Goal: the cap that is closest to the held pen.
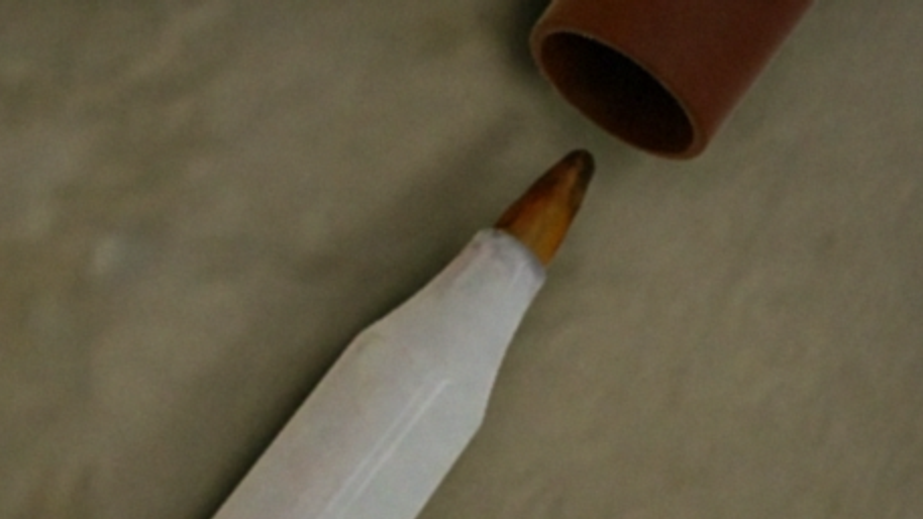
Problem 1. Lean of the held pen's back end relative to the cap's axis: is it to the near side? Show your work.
Leading end at (587, 153)
20 mm back along its center line: (372, 441)
If it were straight, that would be at (371, 448)
The difference has a component of 5.2 px to the near side
At about 2.99 px/mm, that's 5.2 / 2.99 = 1.7 mm
Its back end leans asin(1.7 / 20) = 5° that way, so its leading end points to the far side
Final answer: yes

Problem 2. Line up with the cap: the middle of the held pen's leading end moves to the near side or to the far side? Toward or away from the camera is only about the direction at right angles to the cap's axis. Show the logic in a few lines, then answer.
Leading end at (587, 153), cap at (615, 94)
Gap along the axis ≈ 1.5 mm
Pushed straight in, it lands at (603, 132)
Its miss has a component of 38.0 px to the far side
Scale that way ≈ 7.18 px/mm
Offset = 38.0 / 7.18 = 5.3 mm
Final answer: near side
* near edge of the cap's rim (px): (637, 63)
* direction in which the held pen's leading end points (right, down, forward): [0.59, -0.78, 0.23]
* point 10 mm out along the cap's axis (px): (503, 246)
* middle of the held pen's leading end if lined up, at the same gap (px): (599, 116)
